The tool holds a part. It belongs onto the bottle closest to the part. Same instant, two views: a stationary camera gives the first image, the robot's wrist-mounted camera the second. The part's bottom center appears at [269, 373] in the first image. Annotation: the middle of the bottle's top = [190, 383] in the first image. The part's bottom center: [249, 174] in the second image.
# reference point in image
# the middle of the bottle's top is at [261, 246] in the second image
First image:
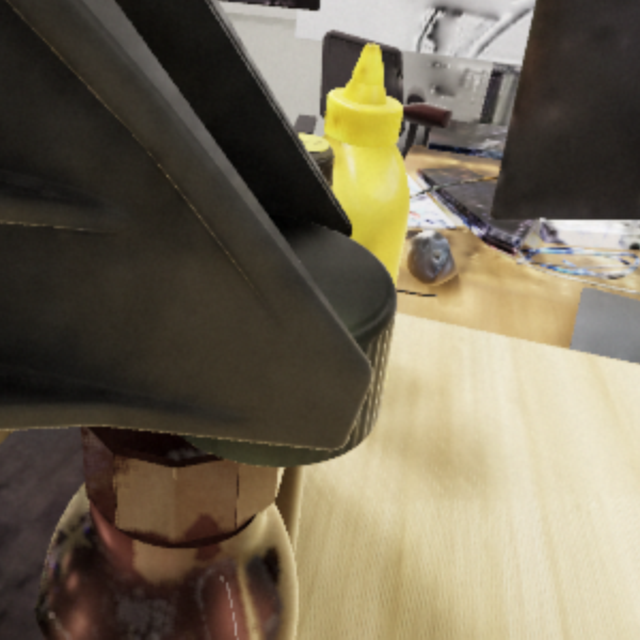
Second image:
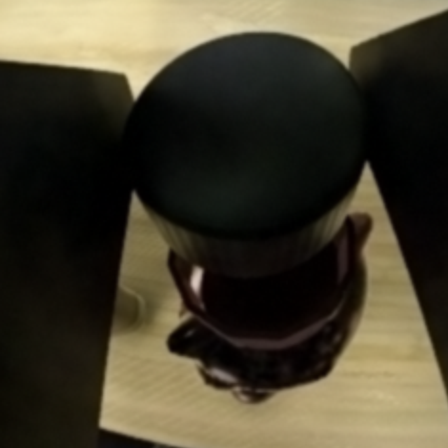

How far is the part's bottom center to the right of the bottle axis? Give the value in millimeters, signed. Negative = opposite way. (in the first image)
13
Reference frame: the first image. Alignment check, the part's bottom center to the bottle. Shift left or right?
Left
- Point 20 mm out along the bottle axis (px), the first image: [191, 274]
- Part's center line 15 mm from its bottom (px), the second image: [244, 132]
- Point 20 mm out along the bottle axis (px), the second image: [254, 201]
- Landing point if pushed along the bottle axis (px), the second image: [251, 182]
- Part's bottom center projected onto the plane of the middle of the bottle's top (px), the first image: [268, 389]
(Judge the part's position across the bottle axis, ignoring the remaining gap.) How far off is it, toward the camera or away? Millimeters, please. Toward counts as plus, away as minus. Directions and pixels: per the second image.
-13 mm
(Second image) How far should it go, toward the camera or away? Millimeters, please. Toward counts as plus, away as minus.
+13 mm
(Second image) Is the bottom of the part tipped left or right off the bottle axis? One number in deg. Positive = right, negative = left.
-0.4
